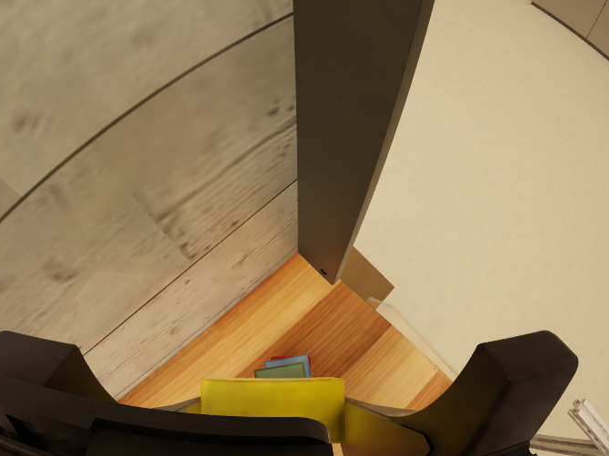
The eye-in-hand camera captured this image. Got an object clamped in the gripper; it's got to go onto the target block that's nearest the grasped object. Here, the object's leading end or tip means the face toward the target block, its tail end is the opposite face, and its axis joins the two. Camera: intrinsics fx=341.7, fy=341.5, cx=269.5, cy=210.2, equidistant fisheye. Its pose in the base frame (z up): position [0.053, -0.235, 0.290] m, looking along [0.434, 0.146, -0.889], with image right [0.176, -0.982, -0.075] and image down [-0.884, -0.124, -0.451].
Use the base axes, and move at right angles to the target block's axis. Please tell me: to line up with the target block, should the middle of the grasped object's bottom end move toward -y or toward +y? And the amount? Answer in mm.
-y, 3 mm
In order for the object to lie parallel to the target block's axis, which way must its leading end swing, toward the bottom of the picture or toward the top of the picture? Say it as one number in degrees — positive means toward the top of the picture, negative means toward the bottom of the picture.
-1
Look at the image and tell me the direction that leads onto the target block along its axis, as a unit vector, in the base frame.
[0.00, 0.00, -1.00]
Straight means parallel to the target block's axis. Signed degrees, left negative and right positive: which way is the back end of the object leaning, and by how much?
+5°
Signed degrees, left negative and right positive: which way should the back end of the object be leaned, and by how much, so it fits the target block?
-5°
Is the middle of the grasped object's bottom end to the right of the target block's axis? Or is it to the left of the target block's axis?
Left
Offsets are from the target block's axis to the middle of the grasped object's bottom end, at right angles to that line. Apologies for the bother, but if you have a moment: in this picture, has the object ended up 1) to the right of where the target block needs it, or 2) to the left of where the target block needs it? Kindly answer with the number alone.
2
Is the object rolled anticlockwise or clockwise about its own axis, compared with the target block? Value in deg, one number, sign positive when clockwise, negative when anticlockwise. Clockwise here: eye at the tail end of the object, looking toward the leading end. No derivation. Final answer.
10
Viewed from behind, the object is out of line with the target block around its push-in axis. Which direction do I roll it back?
Counterclockwise
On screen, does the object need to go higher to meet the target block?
Yes
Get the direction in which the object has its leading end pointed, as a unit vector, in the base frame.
[0.01, 0.08, -1.00]
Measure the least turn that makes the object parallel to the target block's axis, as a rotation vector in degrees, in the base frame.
[-5, 0, 0]
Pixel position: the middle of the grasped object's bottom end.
(271, 406)
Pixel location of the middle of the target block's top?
(282, 390)
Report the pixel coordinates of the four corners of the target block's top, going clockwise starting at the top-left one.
(253, 370), (303, 361), (312, 409), (261, 417)
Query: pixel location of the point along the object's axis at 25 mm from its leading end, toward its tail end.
(272, 413)
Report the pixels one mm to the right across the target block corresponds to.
1.8
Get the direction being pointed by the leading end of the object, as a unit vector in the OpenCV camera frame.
[-0.01, 0.43, 0.90]
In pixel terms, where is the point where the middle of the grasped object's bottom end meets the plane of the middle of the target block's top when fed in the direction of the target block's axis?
(275, 401)
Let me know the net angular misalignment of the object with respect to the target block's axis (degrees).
5°
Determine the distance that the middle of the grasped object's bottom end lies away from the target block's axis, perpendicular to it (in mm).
8 mm
